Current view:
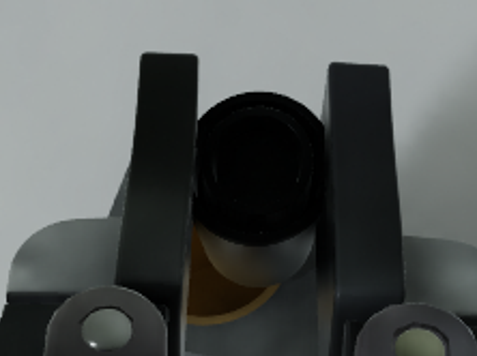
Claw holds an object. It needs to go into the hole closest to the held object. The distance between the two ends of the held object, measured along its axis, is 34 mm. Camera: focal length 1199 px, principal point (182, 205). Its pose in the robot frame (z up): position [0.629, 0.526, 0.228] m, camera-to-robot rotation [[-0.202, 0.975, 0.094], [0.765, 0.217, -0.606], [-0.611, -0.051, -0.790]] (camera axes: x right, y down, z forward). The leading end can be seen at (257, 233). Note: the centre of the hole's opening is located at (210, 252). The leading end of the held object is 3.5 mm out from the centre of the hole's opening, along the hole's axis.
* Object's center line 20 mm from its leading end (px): (258, 192)
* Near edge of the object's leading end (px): (268, 287)
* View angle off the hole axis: 34.7 degrees
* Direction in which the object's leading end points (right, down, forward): [0.06, 0.29, 0.96]
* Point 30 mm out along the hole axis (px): (181, 124)
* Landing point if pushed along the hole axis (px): (260, 246)
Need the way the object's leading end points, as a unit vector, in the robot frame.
[0.36, -0.47, -0.80]
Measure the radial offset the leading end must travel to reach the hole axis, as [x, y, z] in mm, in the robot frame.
[2.5, -5.9, 4.0]
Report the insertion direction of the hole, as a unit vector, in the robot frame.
[0.62, -0.25, -0.75]
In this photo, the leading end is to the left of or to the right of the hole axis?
Right
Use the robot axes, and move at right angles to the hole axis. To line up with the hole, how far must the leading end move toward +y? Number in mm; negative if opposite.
-5.9
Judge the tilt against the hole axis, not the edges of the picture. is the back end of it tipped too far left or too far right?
right
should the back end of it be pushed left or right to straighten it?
left
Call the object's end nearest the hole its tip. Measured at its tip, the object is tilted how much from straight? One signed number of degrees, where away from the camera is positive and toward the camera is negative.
+20.2°
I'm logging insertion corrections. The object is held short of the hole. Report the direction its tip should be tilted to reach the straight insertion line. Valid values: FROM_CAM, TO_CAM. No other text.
TO_CAM
